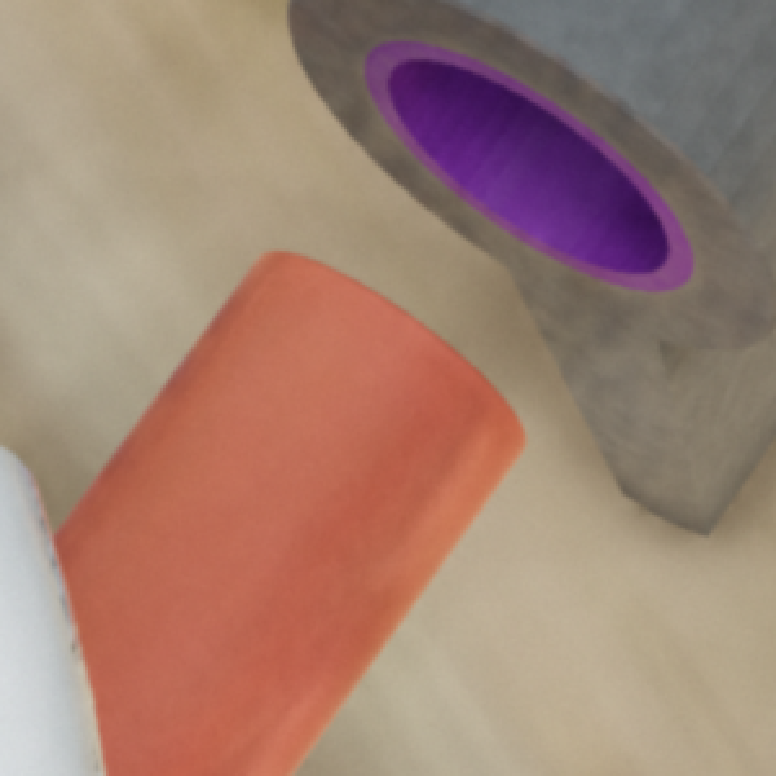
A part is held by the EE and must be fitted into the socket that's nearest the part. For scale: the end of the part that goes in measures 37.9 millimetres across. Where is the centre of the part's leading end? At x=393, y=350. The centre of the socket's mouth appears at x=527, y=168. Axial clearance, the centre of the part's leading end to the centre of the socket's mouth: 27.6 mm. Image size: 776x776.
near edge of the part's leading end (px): x=417, y=316
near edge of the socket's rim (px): x=561, y=120
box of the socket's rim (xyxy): [388, 59, 669, 273]
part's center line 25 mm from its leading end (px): x=267, y=523
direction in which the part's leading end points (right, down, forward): [0.58, -0.78, 0.22]
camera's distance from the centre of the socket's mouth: 59.0 cm
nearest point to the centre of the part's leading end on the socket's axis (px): x=395, y=352
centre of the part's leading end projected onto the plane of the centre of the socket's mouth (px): x=525, y=165
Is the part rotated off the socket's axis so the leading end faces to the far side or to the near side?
near side
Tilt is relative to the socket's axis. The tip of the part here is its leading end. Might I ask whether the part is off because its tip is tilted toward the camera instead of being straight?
Yes
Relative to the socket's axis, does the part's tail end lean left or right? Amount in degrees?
0.6° left
